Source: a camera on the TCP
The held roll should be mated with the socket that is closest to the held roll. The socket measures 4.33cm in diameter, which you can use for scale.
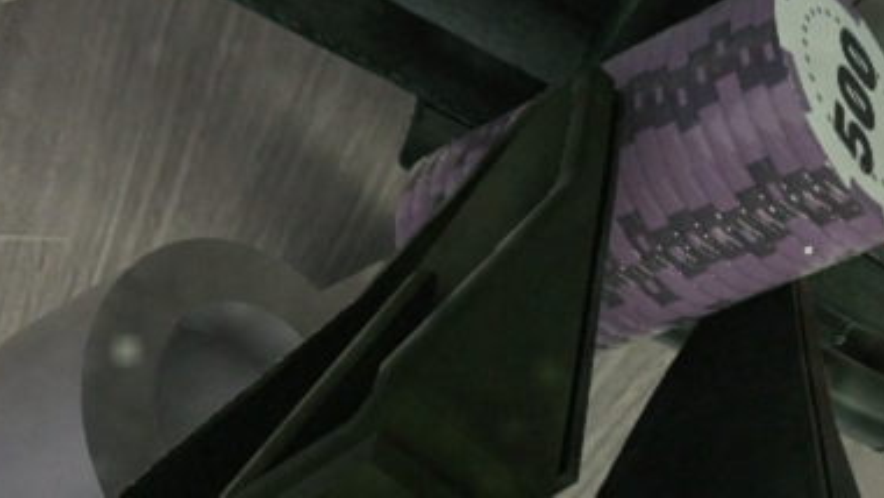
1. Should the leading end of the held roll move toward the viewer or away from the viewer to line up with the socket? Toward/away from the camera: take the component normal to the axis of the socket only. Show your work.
Leading end at [485, 265], socket at [252, 414]
Gap along the axis ≈ 64.6 mm
Pushed straight in, it lands at [211, 403]
Its miss has a component of 32.9 px toward the viewer
Scale that way ≈ 4.28 px/mm
Offset = 32.9 / 4.28 = 7.7 mm
=> away
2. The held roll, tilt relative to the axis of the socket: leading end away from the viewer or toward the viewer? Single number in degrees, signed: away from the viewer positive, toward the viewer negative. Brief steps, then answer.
If it were straight, the held roll would be seen about 56° from end-on
It's seen about 53° from end-on
Its back end leans 56 - 53 = 3° toward the viewer, so its leading end points away from the viewer
=> 3
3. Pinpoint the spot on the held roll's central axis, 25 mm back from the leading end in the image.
[610, 207]
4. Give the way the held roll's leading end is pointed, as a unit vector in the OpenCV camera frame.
[-0.79, 0.41, 0.46]
